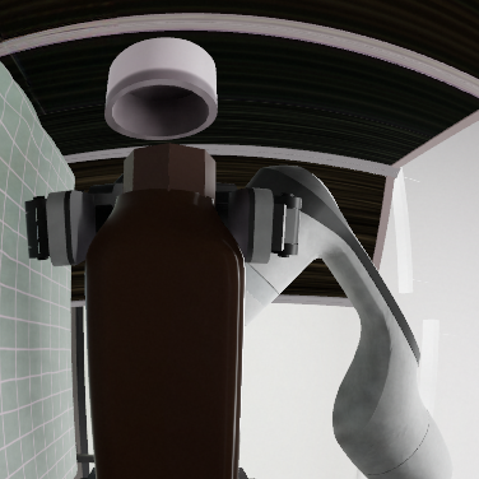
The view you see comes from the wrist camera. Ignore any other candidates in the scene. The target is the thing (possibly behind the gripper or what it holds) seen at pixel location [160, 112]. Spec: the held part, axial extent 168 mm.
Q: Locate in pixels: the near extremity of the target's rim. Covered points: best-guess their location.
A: [159, 84]

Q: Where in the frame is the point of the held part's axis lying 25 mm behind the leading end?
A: [168, 228]

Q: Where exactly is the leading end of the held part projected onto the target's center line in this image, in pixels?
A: [160, 149]

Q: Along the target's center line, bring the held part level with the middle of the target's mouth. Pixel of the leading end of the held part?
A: [169, 123]

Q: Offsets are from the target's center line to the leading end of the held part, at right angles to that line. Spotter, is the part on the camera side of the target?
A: No

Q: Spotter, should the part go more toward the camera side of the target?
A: Yes

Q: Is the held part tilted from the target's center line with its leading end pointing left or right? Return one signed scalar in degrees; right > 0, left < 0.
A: +1

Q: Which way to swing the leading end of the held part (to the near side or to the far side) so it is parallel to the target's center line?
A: far side

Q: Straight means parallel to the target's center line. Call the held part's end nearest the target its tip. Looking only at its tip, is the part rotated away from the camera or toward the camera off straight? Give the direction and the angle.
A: Toward the camera, 7°

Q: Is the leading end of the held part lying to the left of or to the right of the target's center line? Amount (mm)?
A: 3 mm right

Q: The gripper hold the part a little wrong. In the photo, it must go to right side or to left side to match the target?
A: Left side
